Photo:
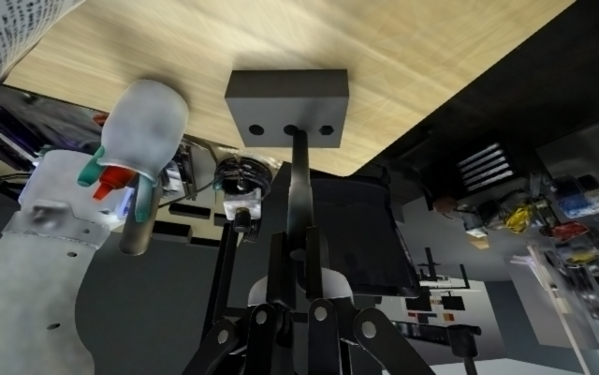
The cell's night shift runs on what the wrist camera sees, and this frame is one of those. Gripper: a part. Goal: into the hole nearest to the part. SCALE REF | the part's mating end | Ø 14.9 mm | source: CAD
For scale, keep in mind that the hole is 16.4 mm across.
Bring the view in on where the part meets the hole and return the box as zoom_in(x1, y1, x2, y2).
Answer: zoom_in(250, 120, 350, 220)
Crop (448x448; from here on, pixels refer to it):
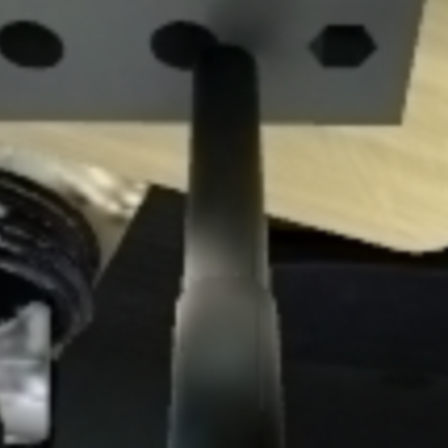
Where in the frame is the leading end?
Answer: (225, 71)
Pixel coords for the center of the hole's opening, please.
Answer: (184, 46)
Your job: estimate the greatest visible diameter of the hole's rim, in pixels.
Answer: 70 px
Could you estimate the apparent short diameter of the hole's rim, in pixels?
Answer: 48 px
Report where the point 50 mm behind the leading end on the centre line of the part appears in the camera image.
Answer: (226, 202)
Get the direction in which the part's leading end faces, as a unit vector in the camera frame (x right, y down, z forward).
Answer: [0.00, -0.68, 0.74]
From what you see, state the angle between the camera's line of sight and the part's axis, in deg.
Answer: 29 deg
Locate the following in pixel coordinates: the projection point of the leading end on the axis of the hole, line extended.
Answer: (182, 71)
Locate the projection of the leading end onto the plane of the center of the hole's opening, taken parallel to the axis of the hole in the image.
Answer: (226, 47)
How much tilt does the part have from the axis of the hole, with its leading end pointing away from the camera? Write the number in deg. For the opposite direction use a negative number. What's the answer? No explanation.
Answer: 20
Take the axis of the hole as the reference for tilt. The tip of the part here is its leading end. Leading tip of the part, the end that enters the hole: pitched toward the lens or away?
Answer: Away
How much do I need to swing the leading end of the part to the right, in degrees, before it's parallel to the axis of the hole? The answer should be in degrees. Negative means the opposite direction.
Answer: 1
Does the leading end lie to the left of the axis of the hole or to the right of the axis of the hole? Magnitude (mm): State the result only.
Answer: Right, 9.9 mm
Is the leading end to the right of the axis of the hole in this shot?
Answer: Yes
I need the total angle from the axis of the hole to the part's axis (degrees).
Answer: 20 deg
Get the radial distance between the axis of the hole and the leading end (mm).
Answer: 9.9 mm
